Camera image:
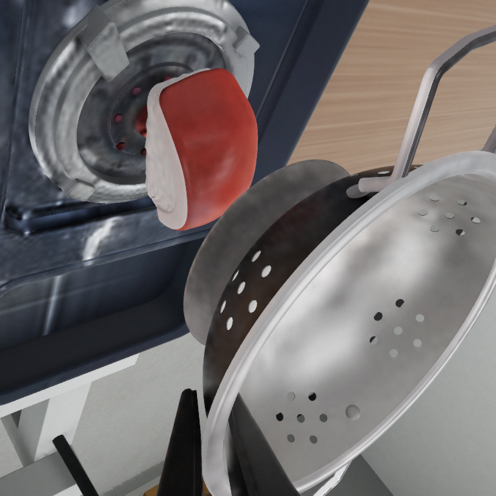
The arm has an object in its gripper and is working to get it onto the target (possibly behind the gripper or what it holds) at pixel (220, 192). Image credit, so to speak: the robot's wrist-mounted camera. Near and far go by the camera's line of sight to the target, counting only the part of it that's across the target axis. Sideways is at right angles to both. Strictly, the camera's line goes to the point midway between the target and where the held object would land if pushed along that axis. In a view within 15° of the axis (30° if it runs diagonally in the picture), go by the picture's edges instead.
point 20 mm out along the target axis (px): [258, 235]
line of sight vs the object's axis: 56°
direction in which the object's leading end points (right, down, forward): [-0.60, -0.53, 0.60]
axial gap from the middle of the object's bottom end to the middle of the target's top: 34 mm
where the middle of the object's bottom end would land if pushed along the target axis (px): [208, 181]
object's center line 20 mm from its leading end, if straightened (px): [324, 314]
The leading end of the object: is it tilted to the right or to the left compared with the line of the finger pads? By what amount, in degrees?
29° left
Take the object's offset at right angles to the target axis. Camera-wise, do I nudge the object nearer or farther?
farther
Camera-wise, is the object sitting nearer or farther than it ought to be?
nearer
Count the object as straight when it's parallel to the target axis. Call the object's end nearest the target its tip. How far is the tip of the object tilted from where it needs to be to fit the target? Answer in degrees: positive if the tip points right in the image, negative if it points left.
-7°
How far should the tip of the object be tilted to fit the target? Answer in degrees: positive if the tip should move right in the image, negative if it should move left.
+7°
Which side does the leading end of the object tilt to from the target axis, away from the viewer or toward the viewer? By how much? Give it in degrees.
11° away
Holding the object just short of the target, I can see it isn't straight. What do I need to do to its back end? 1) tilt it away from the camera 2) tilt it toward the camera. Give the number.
1
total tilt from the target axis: 13°
